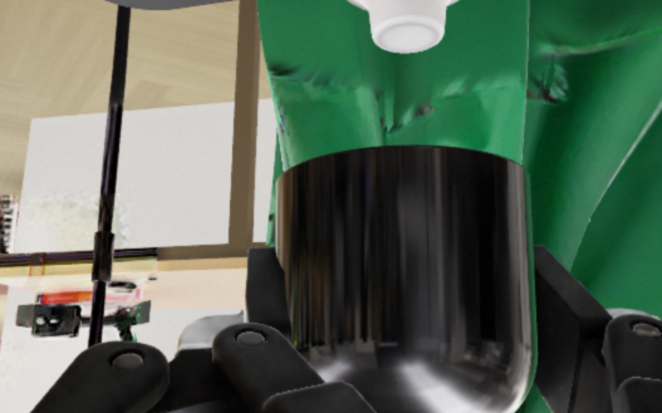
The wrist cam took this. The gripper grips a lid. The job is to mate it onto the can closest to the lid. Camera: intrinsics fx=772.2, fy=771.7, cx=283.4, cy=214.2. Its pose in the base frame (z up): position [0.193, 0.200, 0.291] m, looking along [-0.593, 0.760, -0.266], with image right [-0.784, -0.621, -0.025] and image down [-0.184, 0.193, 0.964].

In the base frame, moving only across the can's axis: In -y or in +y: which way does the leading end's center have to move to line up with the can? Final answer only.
-y
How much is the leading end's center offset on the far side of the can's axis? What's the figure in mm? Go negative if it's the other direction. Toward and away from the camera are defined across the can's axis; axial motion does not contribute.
6.5
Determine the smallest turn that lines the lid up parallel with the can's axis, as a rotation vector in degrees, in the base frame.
[0, 1, 0]
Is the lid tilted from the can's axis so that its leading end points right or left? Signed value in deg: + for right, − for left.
0
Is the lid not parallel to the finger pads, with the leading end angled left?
no
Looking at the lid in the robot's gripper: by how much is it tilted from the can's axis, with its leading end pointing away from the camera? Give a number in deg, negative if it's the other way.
-1
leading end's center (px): (399, 186)
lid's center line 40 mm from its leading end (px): (404, 375)
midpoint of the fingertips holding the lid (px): (389, 278)
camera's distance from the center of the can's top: 17.4 cm
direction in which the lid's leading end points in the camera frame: [0.02, -0.97, 0.25]
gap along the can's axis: 31.6 mm
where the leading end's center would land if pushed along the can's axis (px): (397, 52)
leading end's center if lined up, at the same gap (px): (410, 176)
